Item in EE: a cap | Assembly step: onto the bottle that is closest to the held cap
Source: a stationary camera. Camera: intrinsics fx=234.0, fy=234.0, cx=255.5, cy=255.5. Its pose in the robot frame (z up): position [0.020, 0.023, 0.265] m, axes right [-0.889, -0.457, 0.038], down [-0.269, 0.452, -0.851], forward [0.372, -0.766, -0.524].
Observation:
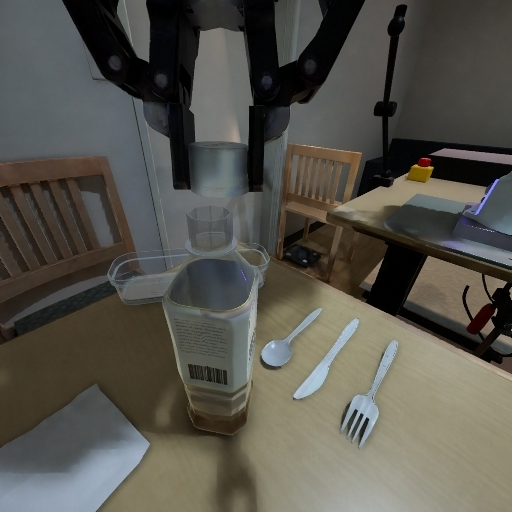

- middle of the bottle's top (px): (209, 212)
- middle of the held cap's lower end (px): (221, 188)
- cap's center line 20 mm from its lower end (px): (219, 148)
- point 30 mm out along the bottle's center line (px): (205, 157)
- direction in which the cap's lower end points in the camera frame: [-0.04, 0.85, 0.53]
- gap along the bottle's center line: 15 mm
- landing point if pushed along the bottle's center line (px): (222, 214)

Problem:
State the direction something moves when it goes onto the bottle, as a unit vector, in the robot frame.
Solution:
[0.00, 0.00, -1.00]

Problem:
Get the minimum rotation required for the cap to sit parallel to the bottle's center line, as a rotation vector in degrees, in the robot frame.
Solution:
[0, 0, 0]

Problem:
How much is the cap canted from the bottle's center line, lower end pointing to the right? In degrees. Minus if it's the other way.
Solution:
0

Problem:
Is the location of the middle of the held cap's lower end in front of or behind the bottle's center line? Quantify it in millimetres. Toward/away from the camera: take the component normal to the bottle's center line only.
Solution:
in front, 4 mm

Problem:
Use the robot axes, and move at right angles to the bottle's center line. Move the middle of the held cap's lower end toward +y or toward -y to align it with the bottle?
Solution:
+y
